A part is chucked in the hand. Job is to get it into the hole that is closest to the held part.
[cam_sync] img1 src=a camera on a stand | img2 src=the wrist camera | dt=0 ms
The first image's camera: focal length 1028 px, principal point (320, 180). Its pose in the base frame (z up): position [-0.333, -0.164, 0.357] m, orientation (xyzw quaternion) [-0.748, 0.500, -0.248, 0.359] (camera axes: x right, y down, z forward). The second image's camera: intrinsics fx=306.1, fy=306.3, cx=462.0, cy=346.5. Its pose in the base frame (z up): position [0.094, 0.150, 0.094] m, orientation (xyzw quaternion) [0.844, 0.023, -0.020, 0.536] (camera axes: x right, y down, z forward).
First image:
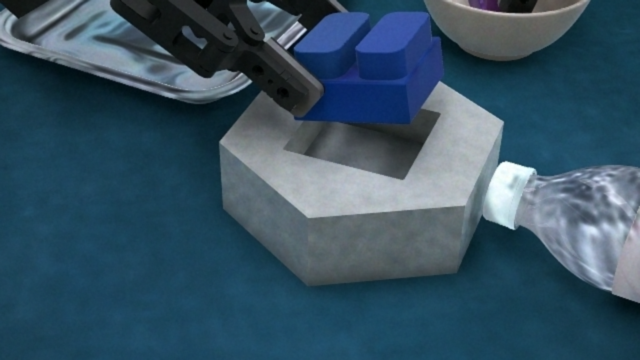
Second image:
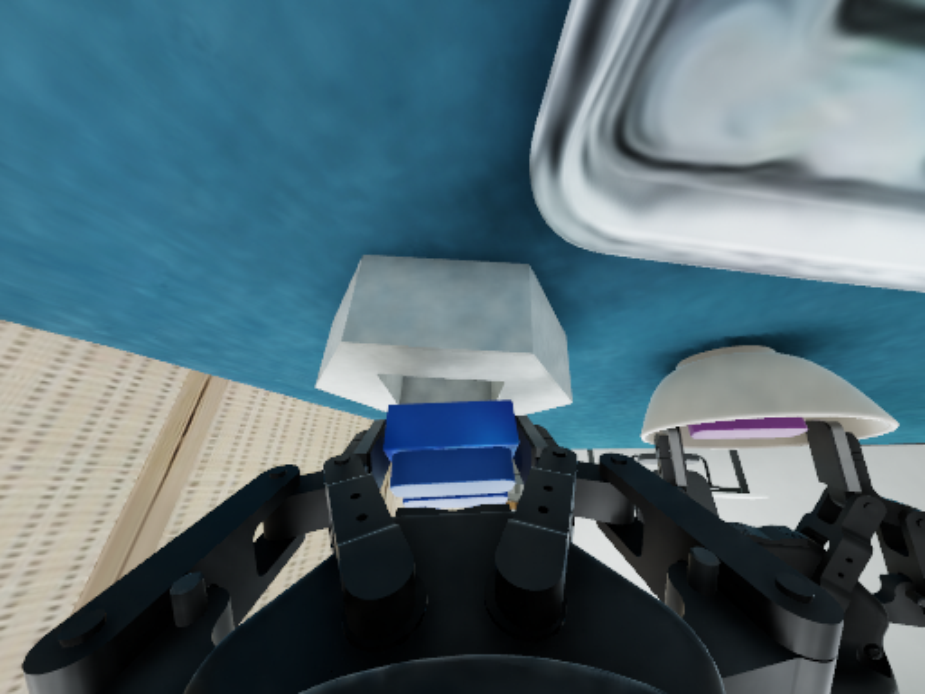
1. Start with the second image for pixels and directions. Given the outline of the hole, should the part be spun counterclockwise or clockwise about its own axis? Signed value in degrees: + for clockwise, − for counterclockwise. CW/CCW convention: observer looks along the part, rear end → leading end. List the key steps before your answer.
Across its leading end, its midline runs from (398, 428) to (505, 423)
Matched to the hole, that would run from (398, 428) to (505, 424)
So it's rolled about 1° counterclockwise
So: 1

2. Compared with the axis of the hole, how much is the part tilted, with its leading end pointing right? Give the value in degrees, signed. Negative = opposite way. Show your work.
Leading end at (452, 426)
30 mm back along its center line: (453, 482)
If it were straight, that would be at (447, 484)
The difference has a component of 5.2 px right
At about 1.95 px/mm, that's 5.2 / 1.95 = 2.7 mm
Its rear end leans asin(2.7 / 30) = 5° that way, so its leading end points left
So: -5

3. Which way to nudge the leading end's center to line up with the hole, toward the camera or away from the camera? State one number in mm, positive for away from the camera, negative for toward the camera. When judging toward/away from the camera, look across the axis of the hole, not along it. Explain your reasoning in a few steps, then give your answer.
The second image: leading end at (452, 426), hole at (443, 396)
The first image: leading end at (370, 98), hole at (363, 130)
Let g be the gap along the axis, d the offset away from the second image's camera, and s the offset to the right in the second image
s ≈ 6.4 mm
In the second image it looks 16.3 mm out along the axis: 0.96 g + 0.27 d = 16.3
In the first image it looks 2.8 mm across the axis (right is positive): 0.93 d + 0.36 s = 2.8
Solving: g = 16.8 mm, d = 0.5 mm
So: -0.5

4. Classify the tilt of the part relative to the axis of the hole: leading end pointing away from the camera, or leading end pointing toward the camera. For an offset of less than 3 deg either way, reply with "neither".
Away

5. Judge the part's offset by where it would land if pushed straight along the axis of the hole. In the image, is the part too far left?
No
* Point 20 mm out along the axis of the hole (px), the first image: (365, 98)
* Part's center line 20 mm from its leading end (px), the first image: (366, 62)
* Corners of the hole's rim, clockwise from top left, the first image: (328, 86), (441, 113), (404, 180), (282, 149)
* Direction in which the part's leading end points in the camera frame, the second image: [-0.05, -0.80, 0.60]
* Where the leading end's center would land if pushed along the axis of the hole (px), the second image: (454, 397)
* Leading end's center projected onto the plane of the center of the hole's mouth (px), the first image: (369, 124)
